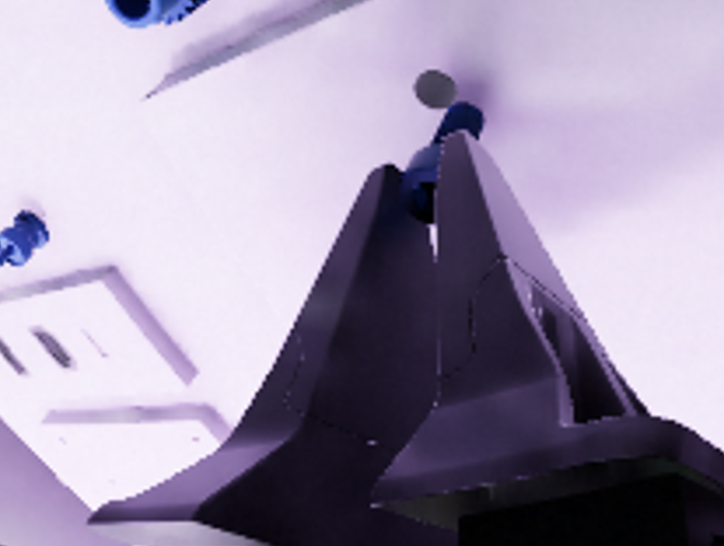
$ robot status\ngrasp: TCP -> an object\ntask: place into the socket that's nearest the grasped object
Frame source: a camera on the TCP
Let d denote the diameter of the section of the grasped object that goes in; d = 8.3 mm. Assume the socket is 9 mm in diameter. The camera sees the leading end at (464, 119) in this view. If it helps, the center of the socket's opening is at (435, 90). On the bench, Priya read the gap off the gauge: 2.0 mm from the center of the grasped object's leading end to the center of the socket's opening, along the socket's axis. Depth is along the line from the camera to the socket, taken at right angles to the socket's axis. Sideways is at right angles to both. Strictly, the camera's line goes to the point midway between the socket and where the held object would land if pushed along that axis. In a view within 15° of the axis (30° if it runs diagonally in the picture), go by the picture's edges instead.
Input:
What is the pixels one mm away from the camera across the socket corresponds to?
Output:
4.2

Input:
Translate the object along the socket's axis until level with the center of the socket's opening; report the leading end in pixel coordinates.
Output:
(466, 114)

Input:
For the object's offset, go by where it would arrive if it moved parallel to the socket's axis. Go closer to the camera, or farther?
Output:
Closer.

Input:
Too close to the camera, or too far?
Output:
Too far.

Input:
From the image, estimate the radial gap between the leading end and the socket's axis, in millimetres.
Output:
8.2 mm
